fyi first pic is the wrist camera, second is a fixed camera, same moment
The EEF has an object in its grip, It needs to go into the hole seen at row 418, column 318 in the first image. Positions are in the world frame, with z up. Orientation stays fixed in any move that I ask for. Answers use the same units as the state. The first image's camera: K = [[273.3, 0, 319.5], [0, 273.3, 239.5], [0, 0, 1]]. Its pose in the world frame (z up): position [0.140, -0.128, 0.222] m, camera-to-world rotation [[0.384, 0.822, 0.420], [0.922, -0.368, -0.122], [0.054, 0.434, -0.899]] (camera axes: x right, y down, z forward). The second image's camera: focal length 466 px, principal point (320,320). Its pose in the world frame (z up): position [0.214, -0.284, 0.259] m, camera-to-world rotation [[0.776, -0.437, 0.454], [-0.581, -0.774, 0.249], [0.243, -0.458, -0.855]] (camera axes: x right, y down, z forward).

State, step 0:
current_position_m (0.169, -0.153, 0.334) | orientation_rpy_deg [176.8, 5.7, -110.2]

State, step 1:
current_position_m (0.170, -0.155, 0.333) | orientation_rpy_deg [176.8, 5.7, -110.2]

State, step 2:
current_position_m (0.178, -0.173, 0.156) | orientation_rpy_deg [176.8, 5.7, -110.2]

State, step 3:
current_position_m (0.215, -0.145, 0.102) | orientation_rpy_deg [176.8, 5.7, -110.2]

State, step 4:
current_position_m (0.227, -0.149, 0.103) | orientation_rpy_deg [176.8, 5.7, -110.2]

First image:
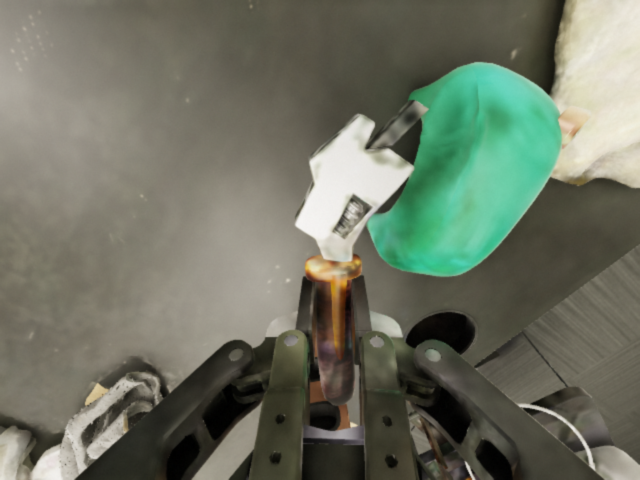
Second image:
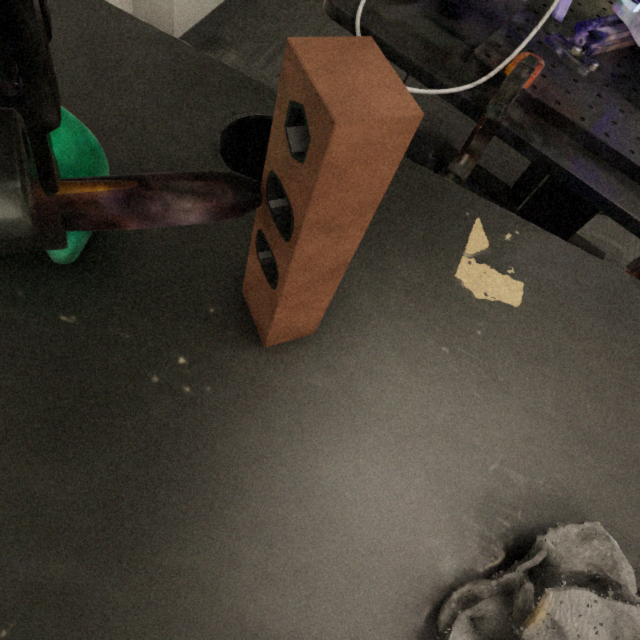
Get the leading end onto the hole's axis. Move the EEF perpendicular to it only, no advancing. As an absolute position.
(0.224, -0.163, 0.111)
